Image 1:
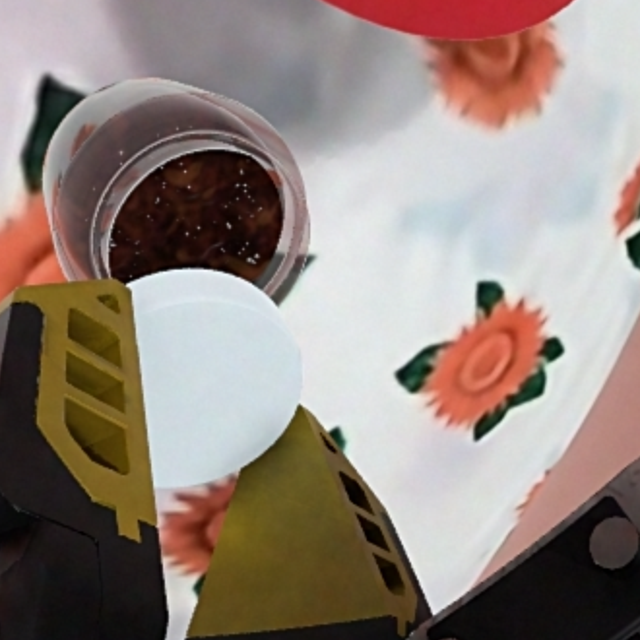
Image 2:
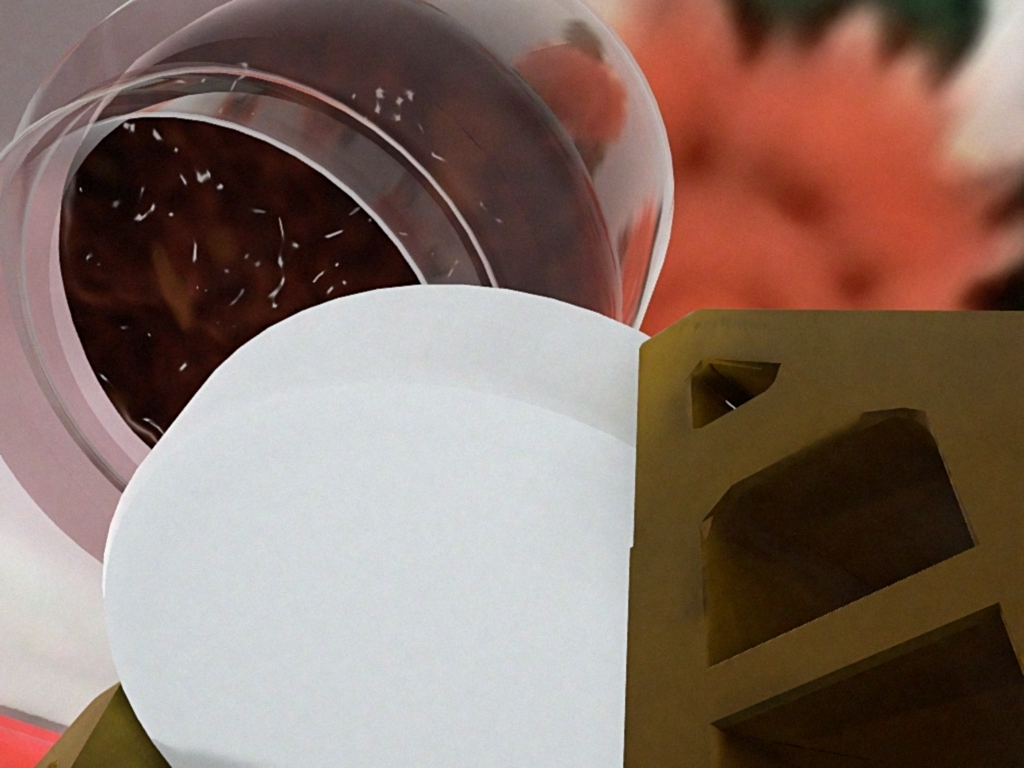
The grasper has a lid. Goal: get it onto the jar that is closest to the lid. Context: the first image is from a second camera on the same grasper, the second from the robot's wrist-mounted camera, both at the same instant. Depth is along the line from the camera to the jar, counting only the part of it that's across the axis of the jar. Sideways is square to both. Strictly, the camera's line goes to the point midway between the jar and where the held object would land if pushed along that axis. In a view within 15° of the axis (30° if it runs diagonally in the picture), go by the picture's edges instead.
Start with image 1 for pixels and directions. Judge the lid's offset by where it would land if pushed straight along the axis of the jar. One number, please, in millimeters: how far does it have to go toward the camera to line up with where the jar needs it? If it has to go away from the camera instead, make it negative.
+20 mm
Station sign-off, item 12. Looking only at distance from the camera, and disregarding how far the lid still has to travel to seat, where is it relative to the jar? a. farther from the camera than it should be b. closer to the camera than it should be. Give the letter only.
a
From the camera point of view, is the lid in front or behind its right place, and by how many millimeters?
Behind, 20 mm
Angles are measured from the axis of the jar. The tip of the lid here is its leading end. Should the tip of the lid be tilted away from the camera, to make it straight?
Yes
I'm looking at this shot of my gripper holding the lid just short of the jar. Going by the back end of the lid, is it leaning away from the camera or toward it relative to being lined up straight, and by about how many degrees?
Away from the camera, 2°
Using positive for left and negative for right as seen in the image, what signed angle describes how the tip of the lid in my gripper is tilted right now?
-6°
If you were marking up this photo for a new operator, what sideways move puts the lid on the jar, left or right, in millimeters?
Right, 22 mm
